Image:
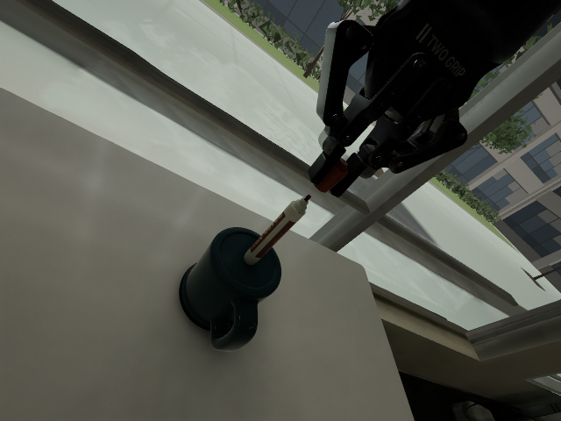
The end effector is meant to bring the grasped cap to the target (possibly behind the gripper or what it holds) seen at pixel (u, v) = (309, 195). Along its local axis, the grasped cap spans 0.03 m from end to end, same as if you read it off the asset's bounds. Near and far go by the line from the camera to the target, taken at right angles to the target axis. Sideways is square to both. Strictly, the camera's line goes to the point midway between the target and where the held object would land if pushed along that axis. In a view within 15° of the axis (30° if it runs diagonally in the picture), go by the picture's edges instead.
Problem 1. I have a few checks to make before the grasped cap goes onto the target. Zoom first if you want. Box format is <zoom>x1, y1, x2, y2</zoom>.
<zoom>270, 120, 370, 220</zoom>
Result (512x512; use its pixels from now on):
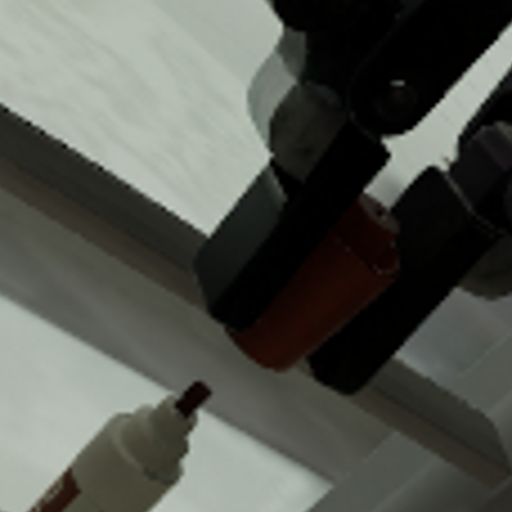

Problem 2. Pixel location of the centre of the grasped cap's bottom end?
(254, 332)

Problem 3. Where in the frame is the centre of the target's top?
(203, 387)

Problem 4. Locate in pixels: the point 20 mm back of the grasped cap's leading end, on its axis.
(334, 255)

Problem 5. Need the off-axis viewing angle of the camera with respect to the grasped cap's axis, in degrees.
63.8

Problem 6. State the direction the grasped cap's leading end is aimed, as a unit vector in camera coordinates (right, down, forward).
[-0.56, 0.57, 0.60]

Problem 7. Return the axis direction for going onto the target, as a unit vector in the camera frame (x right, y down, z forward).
[-0.57, 0.63, 0.53]

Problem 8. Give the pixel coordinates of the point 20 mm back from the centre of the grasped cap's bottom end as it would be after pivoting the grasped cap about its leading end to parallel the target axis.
(333, 249)

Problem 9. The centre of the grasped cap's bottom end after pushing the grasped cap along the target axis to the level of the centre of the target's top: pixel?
(202, 387)

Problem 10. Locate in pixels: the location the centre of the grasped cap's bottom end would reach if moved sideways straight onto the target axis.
(255, 332)

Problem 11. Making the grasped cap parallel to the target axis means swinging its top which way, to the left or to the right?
left

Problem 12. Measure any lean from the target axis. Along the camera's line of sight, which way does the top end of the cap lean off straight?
Toward the camera

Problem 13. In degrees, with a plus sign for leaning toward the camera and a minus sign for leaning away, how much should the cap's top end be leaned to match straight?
-4.9°

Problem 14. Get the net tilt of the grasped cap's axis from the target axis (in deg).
5.4
